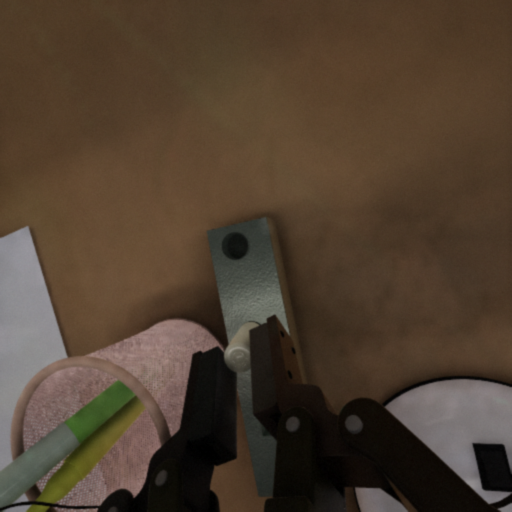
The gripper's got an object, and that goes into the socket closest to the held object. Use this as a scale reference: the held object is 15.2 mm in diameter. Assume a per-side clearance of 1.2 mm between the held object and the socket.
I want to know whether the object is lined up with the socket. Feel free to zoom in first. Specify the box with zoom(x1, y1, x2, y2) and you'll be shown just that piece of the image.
zoom(210, 280, 310, 380)
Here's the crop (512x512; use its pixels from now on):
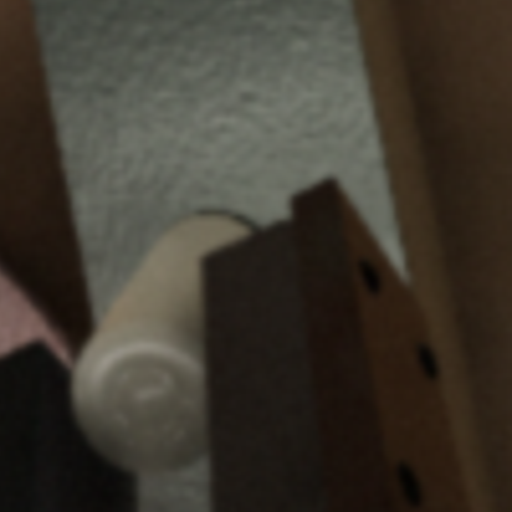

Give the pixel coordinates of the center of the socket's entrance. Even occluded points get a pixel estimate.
[217, 281]

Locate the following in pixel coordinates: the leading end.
[211, 277]

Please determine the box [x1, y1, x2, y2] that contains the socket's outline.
[148, 210, 287, 353]

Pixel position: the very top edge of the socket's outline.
[217, 210]

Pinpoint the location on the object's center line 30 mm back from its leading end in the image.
[164, 367]

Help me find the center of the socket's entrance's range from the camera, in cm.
19.9 cm

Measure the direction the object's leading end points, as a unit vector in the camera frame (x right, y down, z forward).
[0.14, -0.04, 0.99]

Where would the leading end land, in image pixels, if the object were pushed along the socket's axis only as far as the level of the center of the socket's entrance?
[228, 258]

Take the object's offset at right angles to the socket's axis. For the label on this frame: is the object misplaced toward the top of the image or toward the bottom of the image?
Top

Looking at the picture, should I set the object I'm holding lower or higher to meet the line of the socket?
lower

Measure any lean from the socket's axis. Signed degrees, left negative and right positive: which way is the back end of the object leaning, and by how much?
+4.8°

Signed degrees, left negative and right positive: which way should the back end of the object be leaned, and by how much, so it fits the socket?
-4.8°

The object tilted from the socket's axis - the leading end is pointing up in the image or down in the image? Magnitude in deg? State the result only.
Up, 1.4°
